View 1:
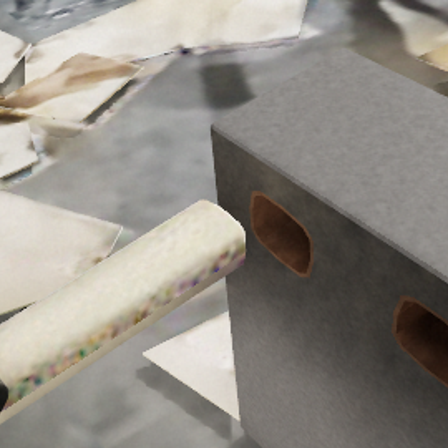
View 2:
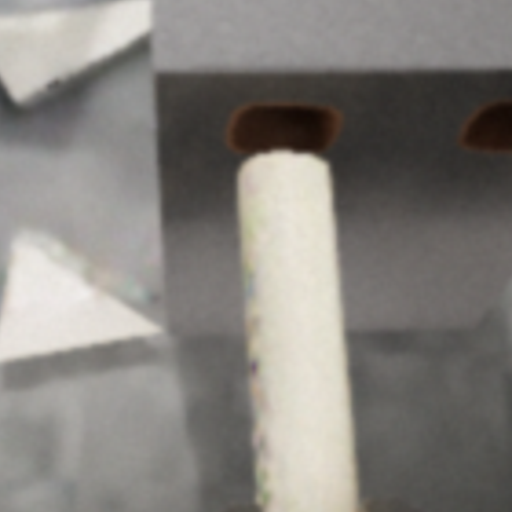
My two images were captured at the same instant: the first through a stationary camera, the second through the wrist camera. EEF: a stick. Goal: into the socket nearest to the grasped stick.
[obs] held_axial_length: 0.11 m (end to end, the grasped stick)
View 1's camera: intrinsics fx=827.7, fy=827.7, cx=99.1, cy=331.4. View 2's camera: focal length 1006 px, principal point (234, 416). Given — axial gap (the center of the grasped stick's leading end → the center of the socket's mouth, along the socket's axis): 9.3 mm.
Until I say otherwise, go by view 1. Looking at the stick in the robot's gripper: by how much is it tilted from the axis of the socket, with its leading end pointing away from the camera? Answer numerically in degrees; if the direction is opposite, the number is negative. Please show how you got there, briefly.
Leading end at (228, 227)
30 mm back along its center line: (71, 328)
If it were straight, that would be at (69, 326)
The difference has a component of 0.1 px closer to the camera
At about 1.5 px/mm, that's 0.1 / 1.5 = 0.1 mm
Its back end leans asin(0.1 / 30) = 0° that way
=> 0
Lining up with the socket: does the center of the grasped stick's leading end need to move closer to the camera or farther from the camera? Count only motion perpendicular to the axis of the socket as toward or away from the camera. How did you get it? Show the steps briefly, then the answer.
View 1: leading end at (228, 227), socket at (280, 234)
View 2: leading end at (281, 166), socket at (283, 130)
Let g be the gap along the axis, d the offset away from view 1's camera, and s the offset downward in view 1
s ≈ -5.4 mm
In view 1 it looks 6.1 mm out along the axis: 0.88 g + 0.47 d + 0.01 s = 6.1
In view 2 it looks -0.5 mm across the axis (right is positive): -0.74 d + 0.68 s = -0.5
Solving: g = 9.3 mm, d = -4.3 mm
=> Farther
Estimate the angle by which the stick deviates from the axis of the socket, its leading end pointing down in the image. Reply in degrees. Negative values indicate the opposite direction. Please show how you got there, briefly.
Leading end at (228, 227)
30 mm back along its center line: (71, 328)
If it were straight, that would be at (69, 326)
The difference has a component of 2.6 px down in the image
At about 6.76 px/mm, that's 2.6 / 6.76 = 0.4 mm
Its back end leans asin(0.4 / 30) = 1° that way, so its leading end points up in the image
=> -1
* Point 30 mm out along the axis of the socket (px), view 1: (133, 328)
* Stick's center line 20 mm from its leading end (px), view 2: (293, 314)
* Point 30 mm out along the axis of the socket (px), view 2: (297, 339)
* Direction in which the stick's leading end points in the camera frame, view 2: [-0.05, -0.96, 0.27]
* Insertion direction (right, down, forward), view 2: [-0.04, -0.96, 0.28]
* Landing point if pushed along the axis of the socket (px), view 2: (277, 101)
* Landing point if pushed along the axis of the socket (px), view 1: (273, 199)
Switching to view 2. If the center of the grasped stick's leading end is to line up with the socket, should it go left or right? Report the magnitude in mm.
0.5 mm right
